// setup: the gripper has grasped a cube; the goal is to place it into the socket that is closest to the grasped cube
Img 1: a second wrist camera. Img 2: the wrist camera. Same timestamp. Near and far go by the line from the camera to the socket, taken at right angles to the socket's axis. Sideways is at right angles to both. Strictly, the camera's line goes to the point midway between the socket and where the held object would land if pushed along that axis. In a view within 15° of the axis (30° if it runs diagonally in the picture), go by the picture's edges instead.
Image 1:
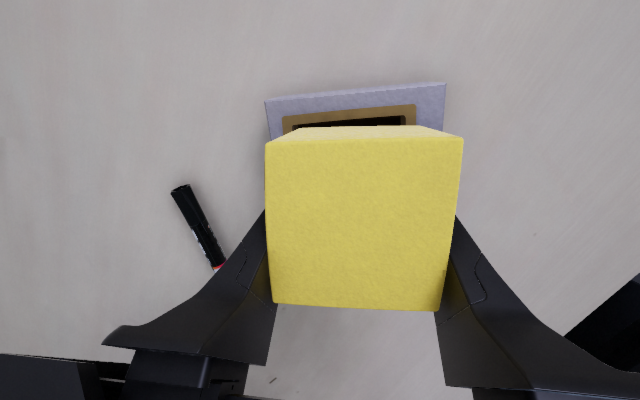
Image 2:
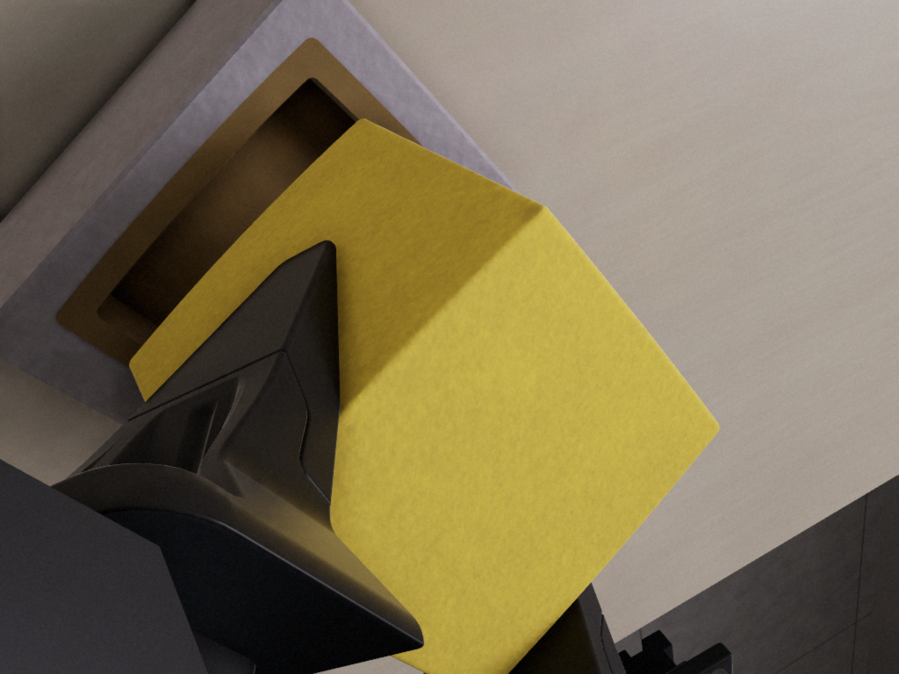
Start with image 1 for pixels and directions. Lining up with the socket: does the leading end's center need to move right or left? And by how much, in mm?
Left, 4.0 mm

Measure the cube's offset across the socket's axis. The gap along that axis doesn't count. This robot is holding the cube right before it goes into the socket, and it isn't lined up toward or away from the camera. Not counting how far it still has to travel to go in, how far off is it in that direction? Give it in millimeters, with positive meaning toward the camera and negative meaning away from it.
-0.7 mm

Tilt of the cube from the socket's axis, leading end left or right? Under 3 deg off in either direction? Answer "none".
none

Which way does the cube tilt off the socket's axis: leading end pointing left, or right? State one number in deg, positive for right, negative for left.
1

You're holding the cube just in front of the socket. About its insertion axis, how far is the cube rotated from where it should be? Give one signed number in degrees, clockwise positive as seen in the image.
+3°

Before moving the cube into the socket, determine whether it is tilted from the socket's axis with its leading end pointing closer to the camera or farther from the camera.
Farther
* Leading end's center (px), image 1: x=356, y=185
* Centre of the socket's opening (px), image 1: x=349, y=174
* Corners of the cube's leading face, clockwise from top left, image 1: x=295, y=127, x=423, y=124, x=412, y=239, x=301, y=235
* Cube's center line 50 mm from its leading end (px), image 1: x=356, y=224
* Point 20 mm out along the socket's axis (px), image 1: x=348, y=186
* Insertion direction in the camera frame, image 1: [0.11, -0.41, 0.91]
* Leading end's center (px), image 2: x=351, y=333
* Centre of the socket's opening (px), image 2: x=315, y=284
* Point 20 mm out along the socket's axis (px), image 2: x=346, y=327
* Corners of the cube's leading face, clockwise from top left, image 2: x=357, y=107, x=535, y=310, x=346, y=517, x=118, y=362
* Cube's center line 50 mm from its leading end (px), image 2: x=478, y=458
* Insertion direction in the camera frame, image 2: [-0.42, -0.45, 0.78]
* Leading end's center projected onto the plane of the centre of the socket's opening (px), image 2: x=325, y=297
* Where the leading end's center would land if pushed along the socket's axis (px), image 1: x=356, y=175

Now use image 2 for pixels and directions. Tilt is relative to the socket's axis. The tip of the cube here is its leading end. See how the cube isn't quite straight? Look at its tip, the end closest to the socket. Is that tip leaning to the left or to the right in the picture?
Left

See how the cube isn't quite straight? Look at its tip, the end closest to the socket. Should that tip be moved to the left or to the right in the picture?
Right

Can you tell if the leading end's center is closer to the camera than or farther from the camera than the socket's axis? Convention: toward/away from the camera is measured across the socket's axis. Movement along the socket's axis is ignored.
Farther

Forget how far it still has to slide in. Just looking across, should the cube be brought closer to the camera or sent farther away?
closer
